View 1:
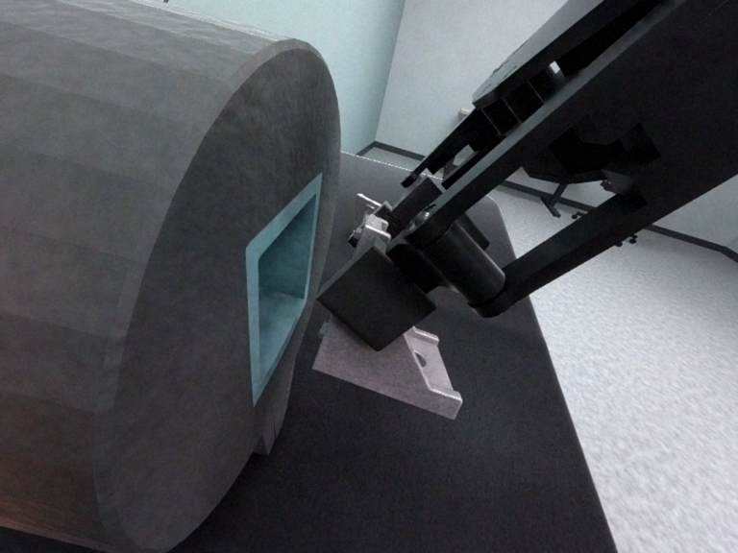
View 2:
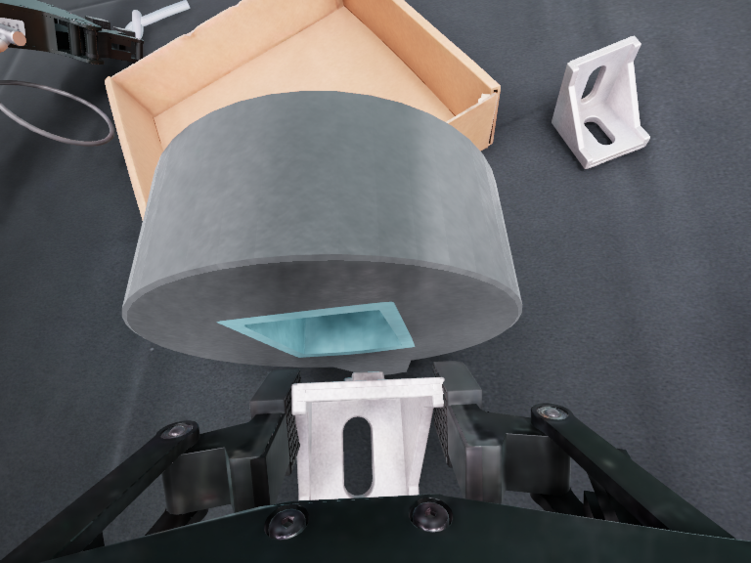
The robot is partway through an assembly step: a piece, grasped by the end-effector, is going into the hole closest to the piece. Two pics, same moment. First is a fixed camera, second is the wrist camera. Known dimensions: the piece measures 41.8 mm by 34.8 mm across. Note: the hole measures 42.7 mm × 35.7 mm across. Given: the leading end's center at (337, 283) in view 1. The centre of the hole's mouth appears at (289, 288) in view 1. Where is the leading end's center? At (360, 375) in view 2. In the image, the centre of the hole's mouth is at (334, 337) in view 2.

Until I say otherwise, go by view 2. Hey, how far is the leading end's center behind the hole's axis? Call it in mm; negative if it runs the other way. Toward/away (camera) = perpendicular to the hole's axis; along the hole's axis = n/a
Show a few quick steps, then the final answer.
View 2: leading end at (360, 375), hole at (334, 337)
View 1: leading end at (337, 283), hole at (289, 288)
Let g be the gap along the axis, d the offset away from view 2's camera, and s the offset to the right in view 2
s ≈ 7.3 mm
In view 2 it looks 10.7 mm out along the axis: 0.97 g + 0.24 d - 0.01 s = 10.7
In view 1 it looks -5.0 mm across the axis (down is positive): 0.9 d - 0.44 s = -5.0
Solving: g = 11.6 mm, d = -2.0 mm
Answer: -2.0
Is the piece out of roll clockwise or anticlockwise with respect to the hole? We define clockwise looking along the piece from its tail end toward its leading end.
Clockwise
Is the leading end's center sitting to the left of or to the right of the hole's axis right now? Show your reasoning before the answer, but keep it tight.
Leading end at (360, 375), hole at (334, 337)
Gap along the axis ≈ 11.6 mm
Pushed straight in, it lands at (359, 334)
Its miss has a component of 24.9 px to the right
Scale that way ≈ 3.39 px/mm
Offset = 24.9 / 3.39 = 7.3 mm
Answer: Right
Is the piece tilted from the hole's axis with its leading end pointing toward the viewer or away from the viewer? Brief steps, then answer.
If it were straight, the piece would be seen about 82° from end-on
It's seen about 88° from end-on
Its tail end leans 88 - 82 = 6° away from the viewer, so its leading end points toward the viewer
Answer: Toward
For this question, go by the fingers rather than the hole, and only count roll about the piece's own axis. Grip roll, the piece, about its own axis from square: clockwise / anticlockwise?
Clockwise
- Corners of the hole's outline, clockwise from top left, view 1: (316, 191), (304, 302), (260, 390), (257, 258)
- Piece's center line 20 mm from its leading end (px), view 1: (400, 306)
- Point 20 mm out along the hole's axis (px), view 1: (360, 307)
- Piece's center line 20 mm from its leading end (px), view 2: (363, 452)
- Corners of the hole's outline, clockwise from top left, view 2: (240, 324), (379, 309), (404, 346), (305, 355)
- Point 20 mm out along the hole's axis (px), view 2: (335, 408)
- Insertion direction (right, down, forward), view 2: [-0.05, -0.92, 0.39]
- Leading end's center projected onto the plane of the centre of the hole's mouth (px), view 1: (298, 273)
